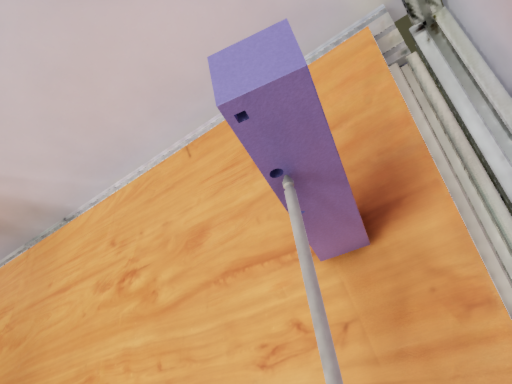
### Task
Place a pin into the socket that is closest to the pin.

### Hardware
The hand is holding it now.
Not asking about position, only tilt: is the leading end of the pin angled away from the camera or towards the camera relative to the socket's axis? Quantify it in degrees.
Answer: 7° away

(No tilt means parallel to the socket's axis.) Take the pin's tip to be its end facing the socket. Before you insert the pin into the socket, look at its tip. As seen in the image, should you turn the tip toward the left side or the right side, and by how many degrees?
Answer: The left side, 3 degrees

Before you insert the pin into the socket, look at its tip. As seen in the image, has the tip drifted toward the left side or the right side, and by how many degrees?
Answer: The right side, 3 degrees

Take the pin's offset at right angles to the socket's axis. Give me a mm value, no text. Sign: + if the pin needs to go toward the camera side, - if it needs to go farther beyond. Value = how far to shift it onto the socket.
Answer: 4.4

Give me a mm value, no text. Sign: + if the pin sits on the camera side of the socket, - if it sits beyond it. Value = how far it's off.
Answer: -4.4

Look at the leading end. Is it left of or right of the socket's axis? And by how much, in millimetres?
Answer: 4.7 mm right

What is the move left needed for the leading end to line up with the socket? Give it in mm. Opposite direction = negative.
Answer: 4.7
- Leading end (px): (286, 175)
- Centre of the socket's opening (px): (276, 173)
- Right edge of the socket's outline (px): (283, 171)
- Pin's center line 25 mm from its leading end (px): (294, 210)
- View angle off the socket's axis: 52°

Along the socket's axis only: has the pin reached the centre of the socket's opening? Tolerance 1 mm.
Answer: Yes
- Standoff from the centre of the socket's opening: 0.2 mm
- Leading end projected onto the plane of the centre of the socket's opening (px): (286, 175)
